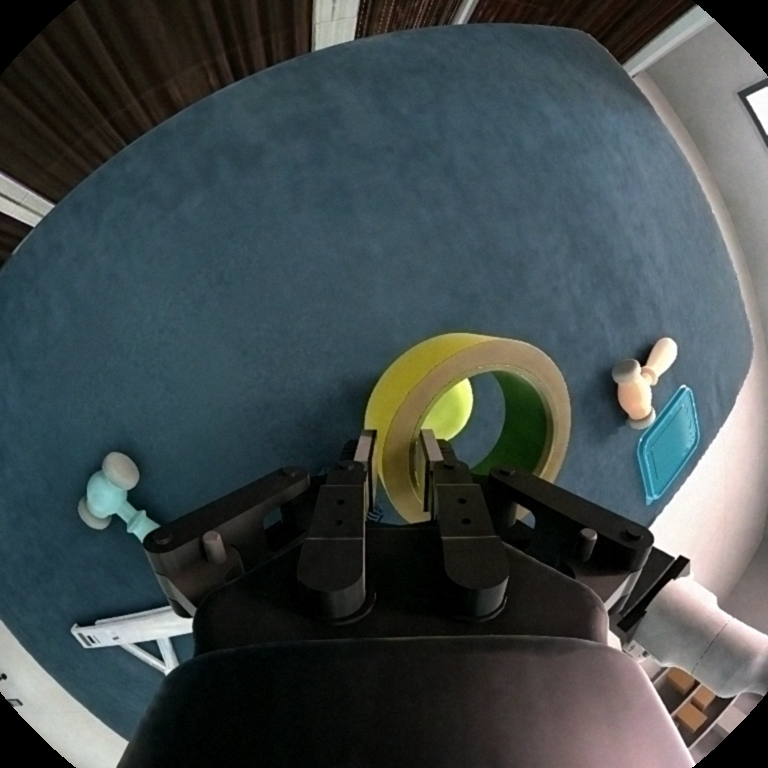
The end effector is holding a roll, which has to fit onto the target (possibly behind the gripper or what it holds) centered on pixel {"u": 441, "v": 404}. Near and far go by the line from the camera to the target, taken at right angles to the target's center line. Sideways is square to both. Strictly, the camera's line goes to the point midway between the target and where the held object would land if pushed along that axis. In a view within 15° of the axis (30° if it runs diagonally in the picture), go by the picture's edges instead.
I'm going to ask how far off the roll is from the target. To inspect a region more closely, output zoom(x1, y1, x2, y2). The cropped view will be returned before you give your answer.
zoom(320, 290, 580, 550)
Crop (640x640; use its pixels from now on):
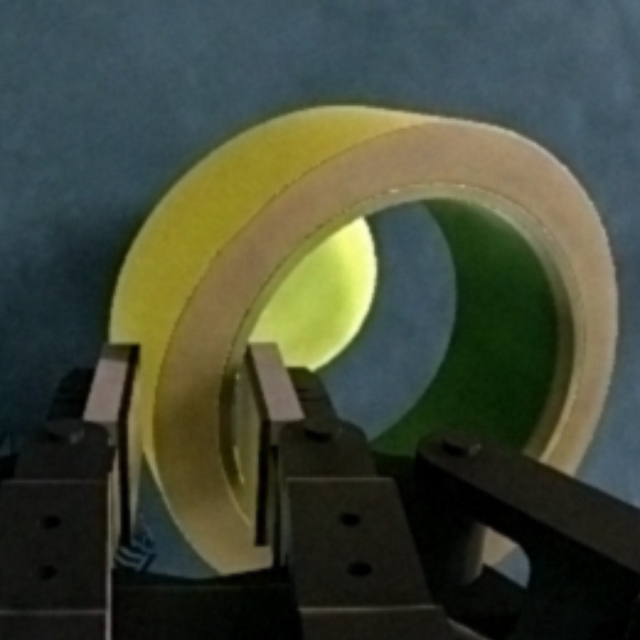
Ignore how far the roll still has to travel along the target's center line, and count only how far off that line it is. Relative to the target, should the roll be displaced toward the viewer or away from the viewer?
Toward the viewer
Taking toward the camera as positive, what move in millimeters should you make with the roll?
4.9 mm
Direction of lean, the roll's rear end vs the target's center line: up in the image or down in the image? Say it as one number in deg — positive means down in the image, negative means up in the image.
6
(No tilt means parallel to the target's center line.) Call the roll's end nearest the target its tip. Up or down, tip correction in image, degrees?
Down 6°
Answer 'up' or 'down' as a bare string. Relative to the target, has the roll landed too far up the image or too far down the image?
down
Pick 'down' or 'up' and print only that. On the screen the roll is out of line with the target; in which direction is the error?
down
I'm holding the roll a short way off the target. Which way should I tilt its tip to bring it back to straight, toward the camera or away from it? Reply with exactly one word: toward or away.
away
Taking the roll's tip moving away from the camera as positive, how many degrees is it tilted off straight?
-5°
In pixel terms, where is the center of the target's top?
[300, 283]
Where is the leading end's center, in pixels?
[323, 318]
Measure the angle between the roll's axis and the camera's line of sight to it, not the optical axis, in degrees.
29°
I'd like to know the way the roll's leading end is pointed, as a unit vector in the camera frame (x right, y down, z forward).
[-0.20, -0.19, 0.96]
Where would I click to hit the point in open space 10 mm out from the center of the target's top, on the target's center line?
[314, 287]
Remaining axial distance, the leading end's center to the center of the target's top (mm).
11.2 mm
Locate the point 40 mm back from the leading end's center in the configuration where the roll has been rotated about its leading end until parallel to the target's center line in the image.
[395, 350]
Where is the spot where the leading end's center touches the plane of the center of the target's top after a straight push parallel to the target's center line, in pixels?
[307, 311]
